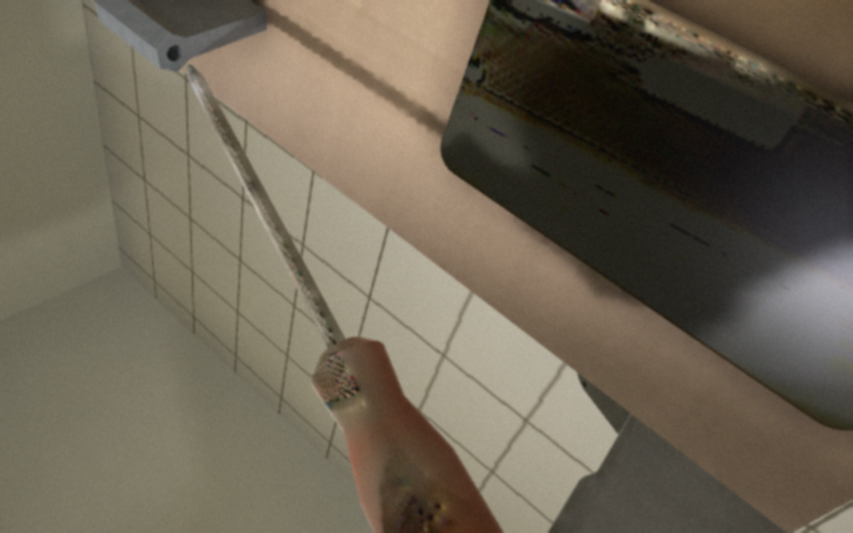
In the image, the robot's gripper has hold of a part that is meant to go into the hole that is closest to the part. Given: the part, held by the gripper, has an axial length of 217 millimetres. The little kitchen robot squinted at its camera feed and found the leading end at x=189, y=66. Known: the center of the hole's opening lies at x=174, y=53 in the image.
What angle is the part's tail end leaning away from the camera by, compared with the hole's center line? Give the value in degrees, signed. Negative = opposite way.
-10
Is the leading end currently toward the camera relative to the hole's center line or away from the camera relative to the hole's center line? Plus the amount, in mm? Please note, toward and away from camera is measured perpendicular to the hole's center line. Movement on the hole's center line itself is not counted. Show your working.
Leading end at x=189, y=66, hole at x=174, y=53
Gap along the axis ≈ 3.0 mm
Pushed straight in, it lands at x=184, y=62
Its miss has a component of 13.5 px away from the camera
Scale that way ≈ 2.3 px/mm
Offset = 13.5 / 2.3 = 5.9 mm
=> Away, 5.9 mm
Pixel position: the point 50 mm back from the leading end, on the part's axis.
x=238, y=158
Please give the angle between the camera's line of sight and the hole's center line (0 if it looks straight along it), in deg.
43°
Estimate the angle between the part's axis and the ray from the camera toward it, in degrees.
38°
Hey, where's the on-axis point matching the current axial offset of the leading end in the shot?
x=179, y=57
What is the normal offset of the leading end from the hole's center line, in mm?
5.9 mm
